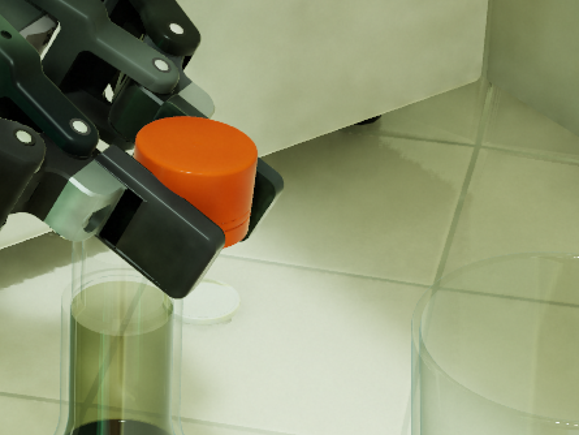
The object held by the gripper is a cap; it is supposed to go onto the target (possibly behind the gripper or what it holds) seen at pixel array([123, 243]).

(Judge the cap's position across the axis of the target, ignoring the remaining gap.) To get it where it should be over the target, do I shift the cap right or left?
left

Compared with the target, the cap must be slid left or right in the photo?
Left

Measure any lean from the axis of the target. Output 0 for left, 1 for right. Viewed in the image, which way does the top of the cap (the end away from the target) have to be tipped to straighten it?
0

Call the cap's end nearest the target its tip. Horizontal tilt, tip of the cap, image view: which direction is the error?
Left

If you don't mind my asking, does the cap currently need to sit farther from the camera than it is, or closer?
closer
